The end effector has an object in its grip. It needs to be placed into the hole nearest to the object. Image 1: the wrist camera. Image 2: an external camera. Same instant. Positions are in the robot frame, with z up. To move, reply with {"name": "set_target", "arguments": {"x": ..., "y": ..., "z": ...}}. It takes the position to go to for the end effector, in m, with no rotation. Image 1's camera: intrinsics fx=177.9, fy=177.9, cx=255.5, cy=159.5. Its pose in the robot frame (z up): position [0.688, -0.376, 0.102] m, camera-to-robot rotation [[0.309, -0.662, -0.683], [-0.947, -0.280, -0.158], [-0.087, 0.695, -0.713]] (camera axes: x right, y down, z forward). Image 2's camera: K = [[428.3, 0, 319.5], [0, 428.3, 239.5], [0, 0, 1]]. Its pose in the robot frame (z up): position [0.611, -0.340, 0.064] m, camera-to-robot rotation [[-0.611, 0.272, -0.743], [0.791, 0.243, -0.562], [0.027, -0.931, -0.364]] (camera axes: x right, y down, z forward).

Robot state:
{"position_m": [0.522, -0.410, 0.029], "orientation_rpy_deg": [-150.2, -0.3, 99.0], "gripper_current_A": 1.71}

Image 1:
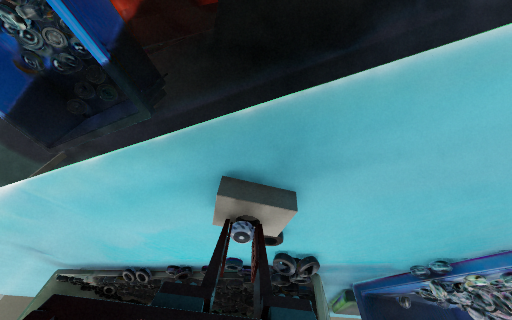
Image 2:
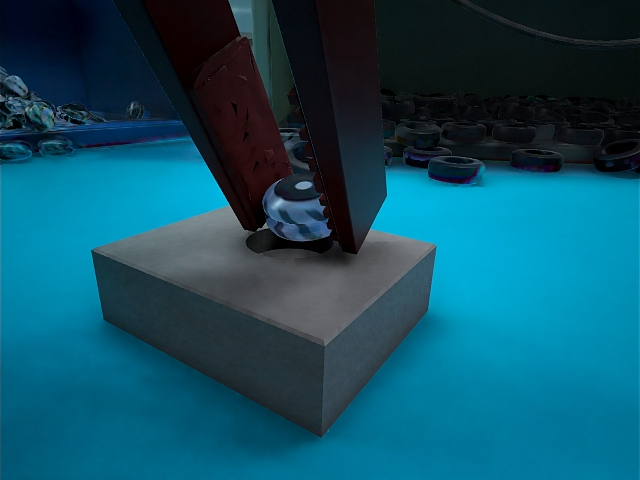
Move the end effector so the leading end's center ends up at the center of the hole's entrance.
{"name": "set_target", "arguments": {"x": 0.527, "y": -0.413, "z": 0.025}}

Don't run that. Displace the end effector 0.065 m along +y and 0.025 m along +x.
{"name": "set_target", "arguments": {"x": 0.547, "y": -0.345, "z": 0.029}}
